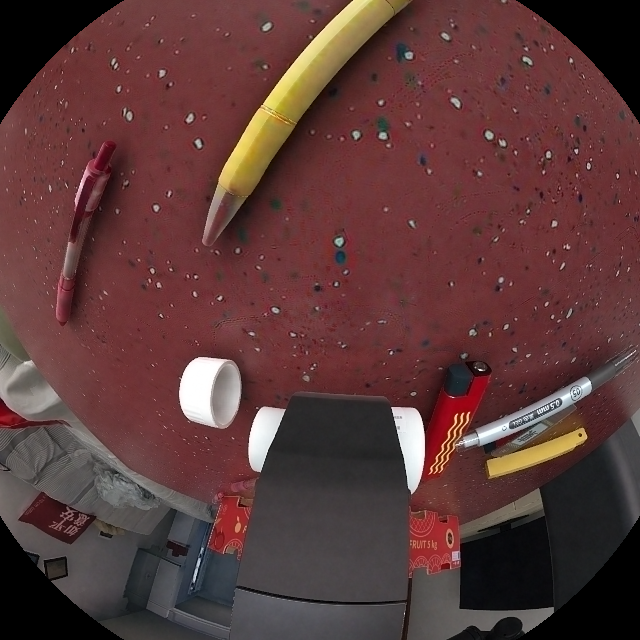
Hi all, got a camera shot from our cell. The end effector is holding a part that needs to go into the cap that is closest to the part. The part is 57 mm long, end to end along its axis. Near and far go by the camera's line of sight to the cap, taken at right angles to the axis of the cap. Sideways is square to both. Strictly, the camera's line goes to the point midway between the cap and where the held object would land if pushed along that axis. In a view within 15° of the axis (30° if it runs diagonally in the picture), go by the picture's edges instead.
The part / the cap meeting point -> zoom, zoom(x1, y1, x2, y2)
zoom(200, 130, 590, 520)
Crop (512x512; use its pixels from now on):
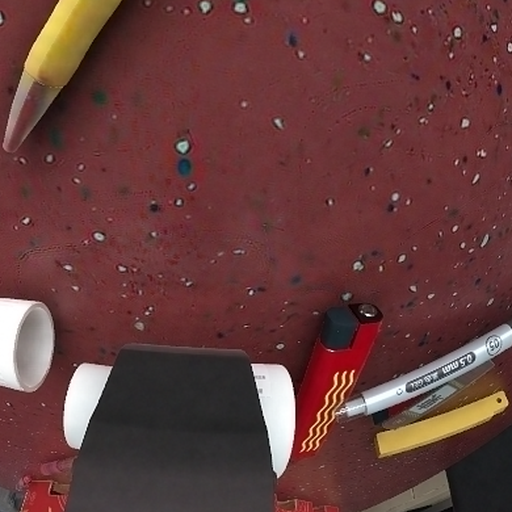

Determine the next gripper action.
Move the part 0.0158 m toward the top of the picture and 0.0040 m away from the viewer. Then slide it straight in.
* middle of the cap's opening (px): [36, 347]
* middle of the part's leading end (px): [80, 405]
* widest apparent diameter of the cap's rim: 80 px
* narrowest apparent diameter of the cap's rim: 35 px
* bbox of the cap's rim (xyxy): [16, 307, 52, 386]
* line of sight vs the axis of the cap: 64 deg
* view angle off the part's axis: 72 deg
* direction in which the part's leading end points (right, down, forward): [-0.99, -0.05, 0.14]
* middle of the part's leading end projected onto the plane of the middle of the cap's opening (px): [23, 394]
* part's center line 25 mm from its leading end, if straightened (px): [165, 416]
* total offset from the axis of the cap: 0.0163 m
